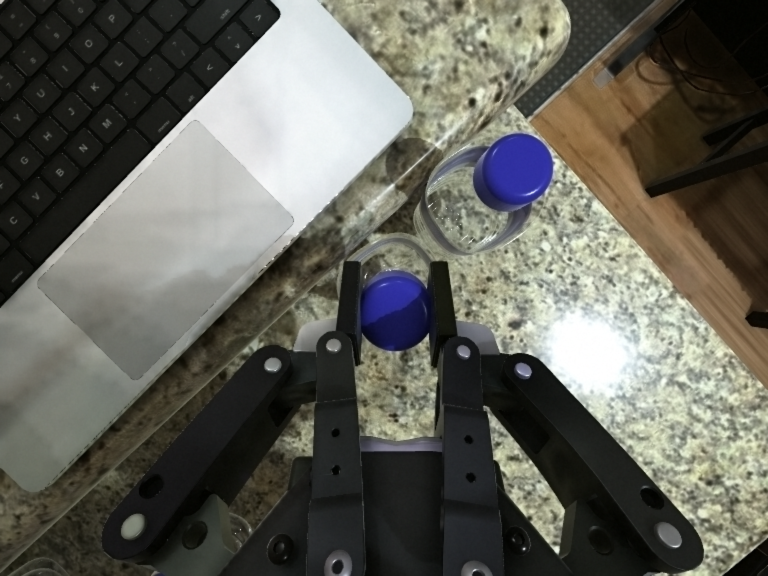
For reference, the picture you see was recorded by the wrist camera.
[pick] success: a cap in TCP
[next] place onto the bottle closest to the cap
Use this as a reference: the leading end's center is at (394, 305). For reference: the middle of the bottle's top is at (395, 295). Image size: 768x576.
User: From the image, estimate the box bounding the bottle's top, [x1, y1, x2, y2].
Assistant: [367, 267, 423, 322]
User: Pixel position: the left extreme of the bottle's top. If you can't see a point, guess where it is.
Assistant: (367, 295)
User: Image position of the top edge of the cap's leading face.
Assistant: (395, 269)
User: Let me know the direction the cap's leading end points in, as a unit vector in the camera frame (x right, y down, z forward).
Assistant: [0.02, -0.18, 0.98]
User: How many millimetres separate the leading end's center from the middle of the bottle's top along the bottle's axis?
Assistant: Hard to tell when looking along the axis: about 0 to 8 mm. A look from the side would settle it.
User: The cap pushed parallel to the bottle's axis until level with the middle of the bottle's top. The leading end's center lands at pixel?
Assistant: (394, 304)
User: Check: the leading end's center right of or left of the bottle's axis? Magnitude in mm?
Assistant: Left, 0.3 mm
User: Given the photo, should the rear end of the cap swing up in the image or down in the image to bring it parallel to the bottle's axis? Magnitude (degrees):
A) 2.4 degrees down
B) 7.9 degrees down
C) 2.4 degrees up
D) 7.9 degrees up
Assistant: D
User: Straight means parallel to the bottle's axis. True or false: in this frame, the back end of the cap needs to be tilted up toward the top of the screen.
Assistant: True
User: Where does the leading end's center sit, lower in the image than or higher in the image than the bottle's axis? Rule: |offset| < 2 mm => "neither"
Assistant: Lower
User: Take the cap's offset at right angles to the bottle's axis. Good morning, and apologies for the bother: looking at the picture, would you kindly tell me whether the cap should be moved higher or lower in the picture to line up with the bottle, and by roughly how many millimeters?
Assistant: Higher, by 4.1 mm
